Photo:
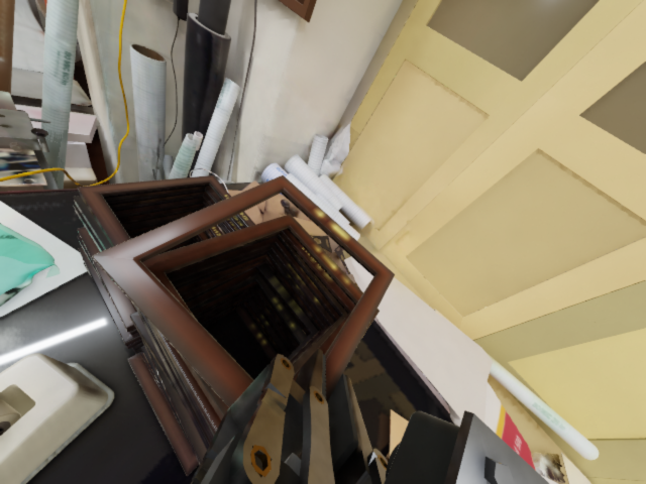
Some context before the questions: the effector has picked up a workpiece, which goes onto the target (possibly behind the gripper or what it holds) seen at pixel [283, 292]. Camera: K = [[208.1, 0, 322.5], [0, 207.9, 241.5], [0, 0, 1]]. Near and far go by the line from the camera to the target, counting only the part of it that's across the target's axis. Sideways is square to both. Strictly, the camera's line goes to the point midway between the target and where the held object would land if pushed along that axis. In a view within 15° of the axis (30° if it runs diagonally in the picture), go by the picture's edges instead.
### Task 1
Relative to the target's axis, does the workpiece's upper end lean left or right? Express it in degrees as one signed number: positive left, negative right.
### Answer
1
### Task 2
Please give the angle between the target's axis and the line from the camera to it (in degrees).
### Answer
34
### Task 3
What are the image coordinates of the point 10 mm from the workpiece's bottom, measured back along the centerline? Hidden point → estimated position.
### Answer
(283, 270)
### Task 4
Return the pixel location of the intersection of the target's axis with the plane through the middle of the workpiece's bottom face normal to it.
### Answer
(291, 281)
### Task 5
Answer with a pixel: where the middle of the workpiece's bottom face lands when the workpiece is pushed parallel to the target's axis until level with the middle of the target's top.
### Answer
(273, 287)
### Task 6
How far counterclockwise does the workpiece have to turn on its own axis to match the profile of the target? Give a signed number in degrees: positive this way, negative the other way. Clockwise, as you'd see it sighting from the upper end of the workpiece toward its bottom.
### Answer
-8
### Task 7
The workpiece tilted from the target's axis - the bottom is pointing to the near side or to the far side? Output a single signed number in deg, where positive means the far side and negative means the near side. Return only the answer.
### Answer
9
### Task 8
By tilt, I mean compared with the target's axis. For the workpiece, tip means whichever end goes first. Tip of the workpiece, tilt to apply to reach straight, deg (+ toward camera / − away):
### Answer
9°
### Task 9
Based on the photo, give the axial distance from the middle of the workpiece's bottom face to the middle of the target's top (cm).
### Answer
2.32
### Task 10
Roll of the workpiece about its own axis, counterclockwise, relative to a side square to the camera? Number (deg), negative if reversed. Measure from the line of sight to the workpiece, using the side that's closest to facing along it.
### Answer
-17
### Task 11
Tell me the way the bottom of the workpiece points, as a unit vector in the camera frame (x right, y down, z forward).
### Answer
[-0.39, 0.55, 0.74]
